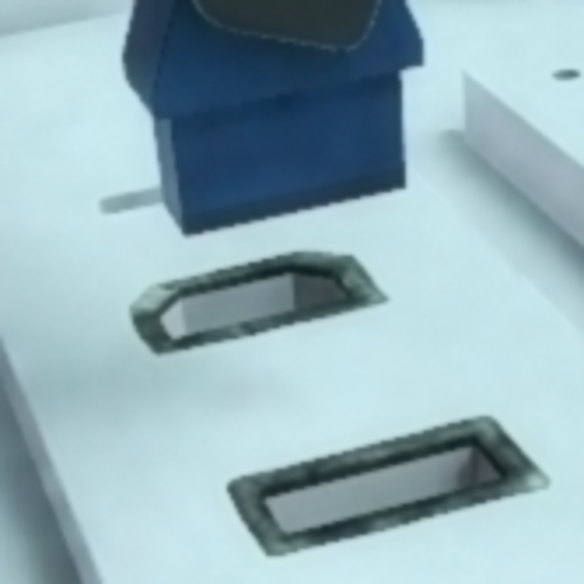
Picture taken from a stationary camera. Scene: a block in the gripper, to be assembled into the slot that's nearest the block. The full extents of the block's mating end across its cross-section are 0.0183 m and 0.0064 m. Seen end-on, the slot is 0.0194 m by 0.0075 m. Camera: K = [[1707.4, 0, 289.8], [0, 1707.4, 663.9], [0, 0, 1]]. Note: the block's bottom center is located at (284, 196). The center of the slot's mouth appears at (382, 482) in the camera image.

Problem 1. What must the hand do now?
Shift the block 6 mm right and 11 mm closer to the camera. Then slide it straight in.
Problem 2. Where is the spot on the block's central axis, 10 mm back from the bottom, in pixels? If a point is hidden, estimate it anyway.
(273, 72)
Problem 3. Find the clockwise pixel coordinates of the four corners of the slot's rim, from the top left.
(256, 488), (475, 433), (511, 476), (284, 535)
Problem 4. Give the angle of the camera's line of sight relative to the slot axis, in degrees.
57.4°
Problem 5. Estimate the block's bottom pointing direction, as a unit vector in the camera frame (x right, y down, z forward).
[0.08, 0.77, 0.63]
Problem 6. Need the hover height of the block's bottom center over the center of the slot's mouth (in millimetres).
20 mm
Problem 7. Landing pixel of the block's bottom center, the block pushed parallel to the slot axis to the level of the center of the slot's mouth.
(306, 419)
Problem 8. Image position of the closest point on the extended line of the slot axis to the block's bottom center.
(366, 250)
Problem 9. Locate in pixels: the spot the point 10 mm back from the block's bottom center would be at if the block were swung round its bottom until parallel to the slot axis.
(272, 71)
